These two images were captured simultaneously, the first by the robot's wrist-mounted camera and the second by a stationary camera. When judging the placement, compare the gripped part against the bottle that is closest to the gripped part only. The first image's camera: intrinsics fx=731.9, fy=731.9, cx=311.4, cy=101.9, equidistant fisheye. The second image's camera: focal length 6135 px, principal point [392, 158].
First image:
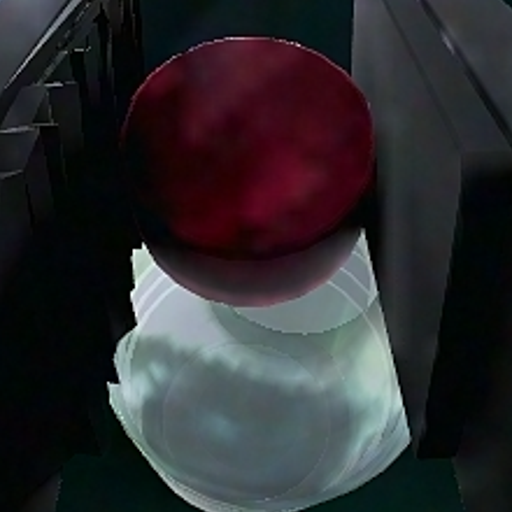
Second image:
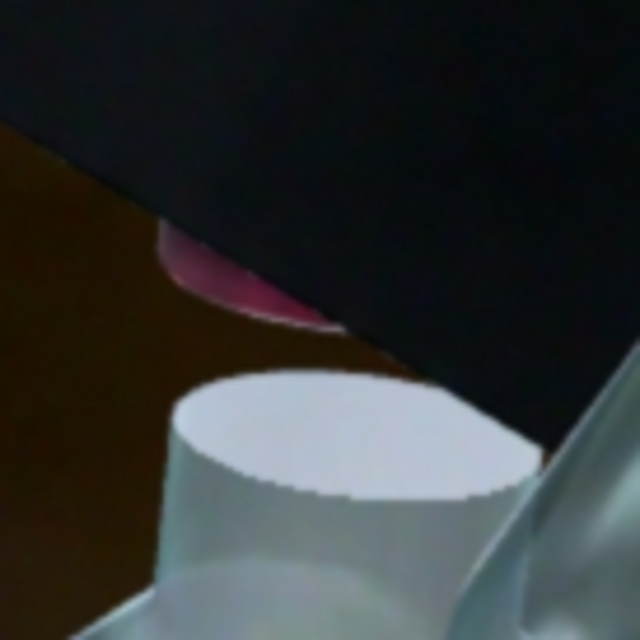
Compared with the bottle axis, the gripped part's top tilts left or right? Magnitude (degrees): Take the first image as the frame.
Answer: left, 4.1 degrees
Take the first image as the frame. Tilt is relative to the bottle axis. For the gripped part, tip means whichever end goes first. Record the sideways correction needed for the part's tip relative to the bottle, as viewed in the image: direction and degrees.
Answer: Left, 4.1°
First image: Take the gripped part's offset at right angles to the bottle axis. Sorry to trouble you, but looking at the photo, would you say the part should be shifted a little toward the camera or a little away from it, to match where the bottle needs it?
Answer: toward
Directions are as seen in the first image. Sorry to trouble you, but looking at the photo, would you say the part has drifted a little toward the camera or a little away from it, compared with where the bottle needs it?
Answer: away
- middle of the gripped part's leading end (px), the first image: [250, 201]
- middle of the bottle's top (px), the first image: [298, 244]
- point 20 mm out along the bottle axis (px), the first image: [321, 161]
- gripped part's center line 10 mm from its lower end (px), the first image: [248, 154]
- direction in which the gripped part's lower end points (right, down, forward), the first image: [-0.05, 0.57, 0.82]
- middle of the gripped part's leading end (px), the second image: [366, 287]
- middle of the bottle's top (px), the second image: [358, 433]
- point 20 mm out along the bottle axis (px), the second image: [395, 111]
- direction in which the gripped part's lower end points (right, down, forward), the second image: [-0.10, 0.97, 0.22]
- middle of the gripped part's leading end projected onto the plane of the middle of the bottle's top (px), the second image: [353, 398]
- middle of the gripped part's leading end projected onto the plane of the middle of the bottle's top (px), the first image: [247, 227]
